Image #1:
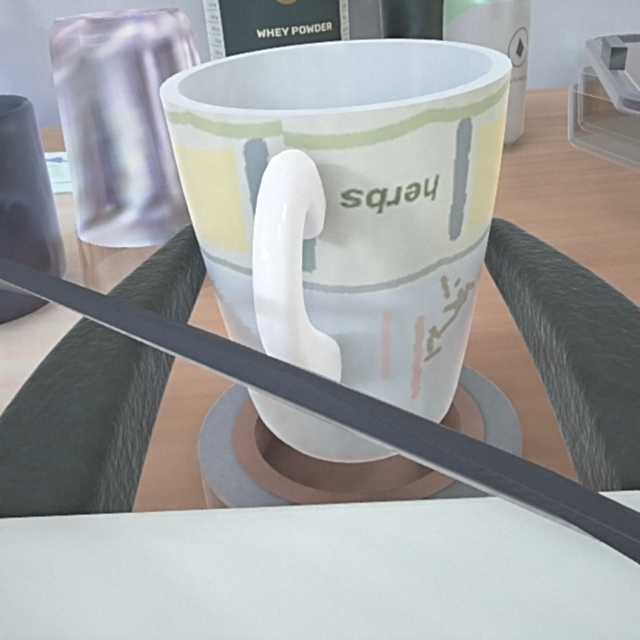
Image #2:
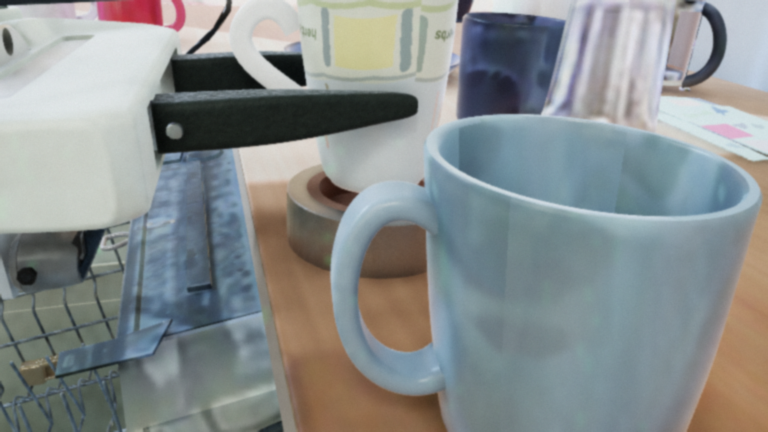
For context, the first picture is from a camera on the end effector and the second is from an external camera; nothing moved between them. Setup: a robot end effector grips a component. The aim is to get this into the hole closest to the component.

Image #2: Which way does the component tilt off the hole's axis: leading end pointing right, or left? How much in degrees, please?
right, 3°
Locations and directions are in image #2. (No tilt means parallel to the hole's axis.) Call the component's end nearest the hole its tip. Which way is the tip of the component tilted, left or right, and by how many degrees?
Right, 3 degrees
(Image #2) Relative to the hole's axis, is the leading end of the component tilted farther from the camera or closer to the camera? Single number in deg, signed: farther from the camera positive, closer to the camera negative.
0
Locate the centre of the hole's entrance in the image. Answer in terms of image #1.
(356, 421)
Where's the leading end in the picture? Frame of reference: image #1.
(354, 405)
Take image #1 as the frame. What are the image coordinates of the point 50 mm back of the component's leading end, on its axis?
(343, 237)
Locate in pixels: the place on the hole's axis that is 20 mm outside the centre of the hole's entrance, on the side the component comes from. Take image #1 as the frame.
(353, 360)
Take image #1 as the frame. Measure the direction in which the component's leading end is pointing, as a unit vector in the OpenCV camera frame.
[0.08, 0.86, 0.51]
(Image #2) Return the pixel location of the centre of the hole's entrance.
(375, 187)
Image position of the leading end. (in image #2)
(375, 176)
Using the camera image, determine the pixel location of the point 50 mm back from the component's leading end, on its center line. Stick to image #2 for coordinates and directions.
(376, 76)
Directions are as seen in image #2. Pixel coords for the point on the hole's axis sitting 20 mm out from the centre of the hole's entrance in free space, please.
(377, 150)
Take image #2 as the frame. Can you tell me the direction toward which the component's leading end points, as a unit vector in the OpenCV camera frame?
[-0.02, 0.91, 0.41]
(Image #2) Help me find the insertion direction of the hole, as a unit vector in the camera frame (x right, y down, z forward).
[-0.06, 0.91, 0.41]
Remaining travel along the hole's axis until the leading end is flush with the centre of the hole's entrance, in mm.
5.8 mm
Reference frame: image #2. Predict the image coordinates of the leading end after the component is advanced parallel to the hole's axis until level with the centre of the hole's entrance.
(374, 187)
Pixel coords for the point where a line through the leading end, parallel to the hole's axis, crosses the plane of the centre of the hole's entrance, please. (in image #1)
(355, 422)
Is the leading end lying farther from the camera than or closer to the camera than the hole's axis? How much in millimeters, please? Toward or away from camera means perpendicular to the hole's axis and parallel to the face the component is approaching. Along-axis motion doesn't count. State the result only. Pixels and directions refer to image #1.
closer, 0.2 mm
